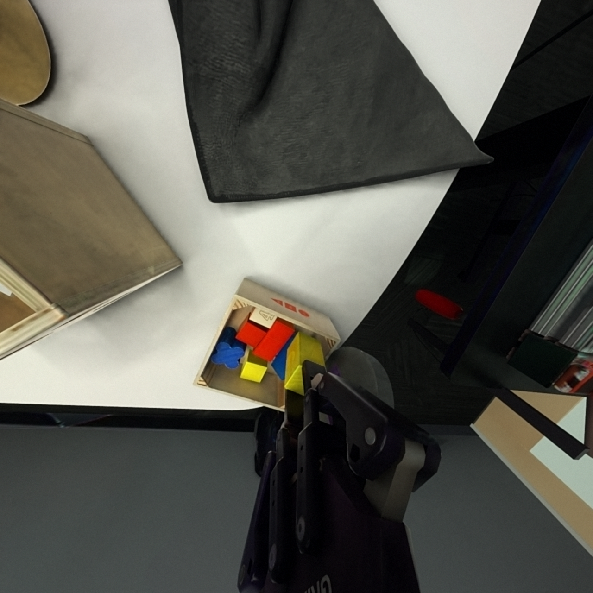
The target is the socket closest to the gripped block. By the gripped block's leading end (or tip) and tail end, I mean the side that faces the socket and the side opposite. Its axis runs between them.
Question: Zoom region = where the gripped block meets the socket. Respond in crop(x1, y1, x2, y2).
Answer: crop(240, 280, 450, 490)
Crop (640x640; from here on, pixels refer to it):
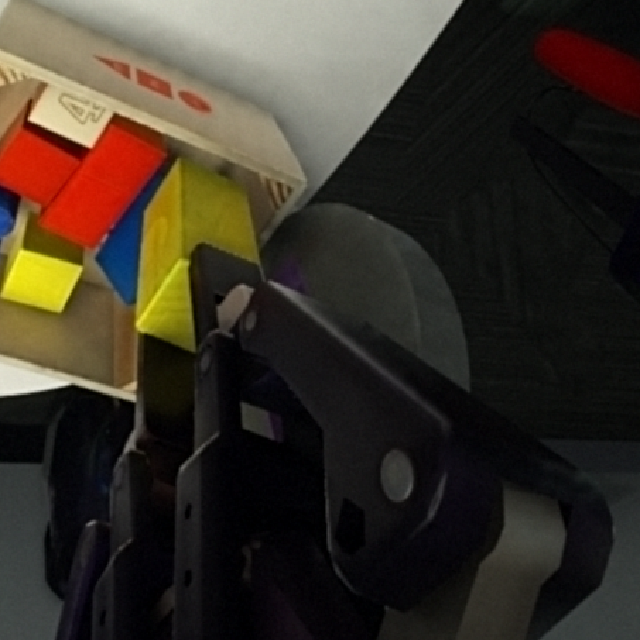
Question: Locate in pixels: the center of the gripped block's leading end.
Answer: (233, 265)
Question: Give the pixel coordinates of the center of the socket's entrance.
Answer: (289, 358)
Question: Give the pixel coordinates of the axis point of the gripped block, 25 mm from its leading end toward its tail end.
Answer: (169, 236)
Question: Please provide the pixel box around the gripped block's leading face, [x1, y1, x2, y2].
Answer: [208, 186, 268, 366]
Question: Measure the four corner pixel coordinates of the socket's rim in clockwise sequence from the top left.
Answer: (292, 260), (351, 416), (285, 483), (245, 317)
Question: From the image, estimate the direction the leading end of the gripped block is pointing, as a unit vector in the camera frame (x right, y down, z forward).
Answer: [0.88, 0.45, 0.16]
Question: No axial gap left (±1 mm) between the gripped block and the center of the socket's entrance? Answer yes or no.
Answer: No
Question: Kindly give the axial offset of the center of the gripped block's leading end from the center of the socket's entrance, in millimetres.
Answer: 32.7 mm
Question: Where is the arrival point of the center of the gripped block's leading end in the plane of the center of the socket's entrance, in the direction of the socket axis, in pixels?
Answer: (309, 297)
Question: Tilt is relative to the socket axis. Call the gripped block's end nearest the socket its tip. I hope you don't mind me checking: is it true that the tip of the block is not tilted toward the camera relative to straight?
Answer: No
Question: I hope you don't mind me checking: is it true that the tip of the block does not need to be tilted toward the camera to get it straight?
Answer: Yes
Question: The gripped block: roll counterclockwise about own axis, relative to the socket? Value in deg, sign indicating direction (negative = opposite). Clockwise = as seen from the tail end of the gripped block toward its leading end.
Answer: 0
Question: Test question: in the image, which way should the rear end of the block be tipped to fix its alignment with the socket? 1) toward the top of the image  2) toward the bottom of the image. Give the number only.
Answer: 2
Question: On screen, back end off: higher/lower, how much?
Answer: Higher, 2°
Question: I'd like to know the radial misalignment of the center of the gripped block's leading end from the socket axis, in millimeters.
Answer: 21.3 mm
